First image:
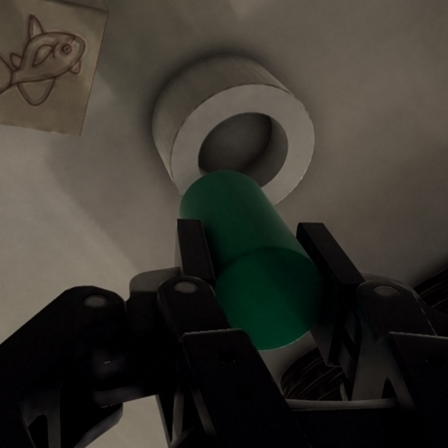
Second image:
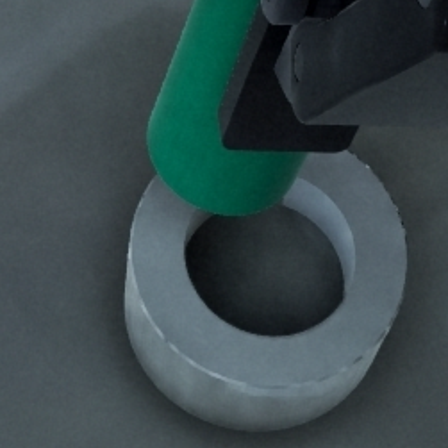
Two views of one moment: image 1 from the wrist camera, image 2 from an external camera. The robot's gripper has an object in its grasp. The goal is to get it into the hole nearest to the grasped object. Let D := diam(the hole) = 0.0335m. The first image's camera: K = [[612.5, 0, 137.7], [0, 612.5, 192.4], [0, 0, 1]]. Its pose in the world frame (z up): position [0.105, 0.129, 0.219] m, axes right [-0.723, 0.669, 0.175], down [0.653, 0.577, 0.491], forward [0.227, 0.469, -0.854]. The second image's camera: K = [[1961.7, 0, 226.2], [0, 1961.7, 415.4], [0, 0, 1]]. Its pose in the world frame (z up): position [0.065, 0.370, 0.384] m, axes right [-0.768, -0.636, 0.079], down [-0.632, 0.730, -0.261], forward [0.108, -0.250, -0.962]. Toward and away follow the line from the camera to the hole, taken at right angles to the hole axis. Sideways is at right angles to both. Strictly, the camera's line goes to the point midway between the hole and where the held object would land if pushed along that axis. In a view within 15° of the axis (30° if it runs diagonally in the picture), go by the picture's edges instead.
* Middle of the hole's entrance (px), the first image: [243, 155]
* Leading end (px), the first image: [222, 210]
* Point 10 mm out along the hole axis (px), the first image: [252, 167]
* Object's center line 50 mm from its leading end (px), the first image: [253, 283]
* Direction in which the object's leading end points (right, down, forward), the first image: [-0.03, -0.35, 0.94]
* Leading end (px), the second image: [223, 147]
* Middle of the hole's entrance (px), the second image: [270, 252]
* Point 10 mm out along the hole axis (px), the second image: [275, 234]
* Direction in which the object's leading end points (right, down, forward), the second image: [-0.22, 0.41, 0.88]
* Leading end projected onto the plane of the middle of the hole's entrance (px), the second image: [214, 191]
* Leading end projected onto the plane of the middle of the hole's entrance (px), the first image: [205, 180]
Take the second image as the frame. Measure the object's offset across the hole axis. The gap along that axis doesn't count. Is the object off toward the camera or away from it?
away
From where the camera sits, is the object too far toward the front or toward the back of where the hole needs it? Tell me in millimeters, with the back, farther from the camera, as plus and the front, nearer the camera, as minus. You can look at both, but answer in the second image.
+9.6 mm
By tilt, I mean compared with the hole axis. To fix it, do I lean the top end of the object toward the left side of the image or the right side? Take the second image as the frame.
Left side
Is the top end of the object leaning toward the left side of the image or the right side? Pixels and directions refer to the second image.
Right side
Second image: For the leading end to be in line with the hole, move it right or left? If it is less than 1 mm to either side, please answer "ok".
Right
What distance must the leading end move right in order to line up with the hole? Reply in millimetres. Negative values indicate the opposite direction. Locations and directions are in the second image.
13.1
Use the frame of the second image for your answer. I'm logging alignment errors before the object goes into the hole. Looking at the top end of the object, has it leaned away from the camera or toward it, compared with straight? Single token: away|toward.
away
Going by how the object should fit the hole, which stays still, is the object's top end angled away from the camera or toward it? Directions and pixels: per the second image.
The top end is angled 11 degrees away from the camera.
